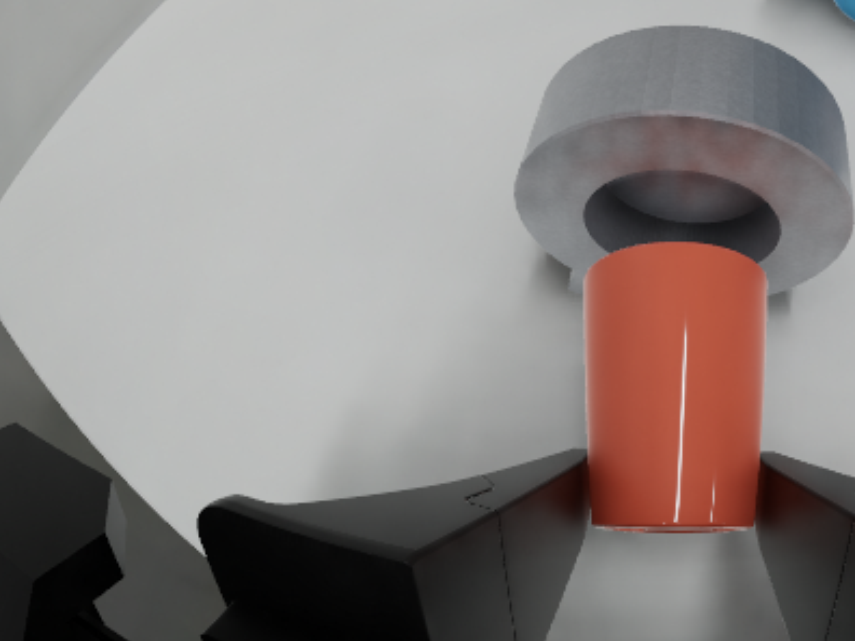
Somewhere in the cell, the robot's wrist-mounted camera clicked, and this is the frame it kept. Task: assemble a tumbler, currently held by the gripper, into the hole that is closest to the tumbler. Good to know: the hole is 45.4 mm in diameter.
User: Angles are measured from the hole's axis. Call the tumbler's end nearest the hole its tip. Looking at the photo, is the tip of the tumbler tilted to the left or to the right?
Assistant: To the left.
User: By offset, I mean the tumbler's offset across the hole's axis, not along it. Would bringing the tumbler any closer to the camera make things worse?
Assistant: No
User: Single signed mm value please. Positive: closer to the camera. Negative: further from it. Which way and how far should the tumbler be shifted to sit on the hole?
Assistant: 3.8
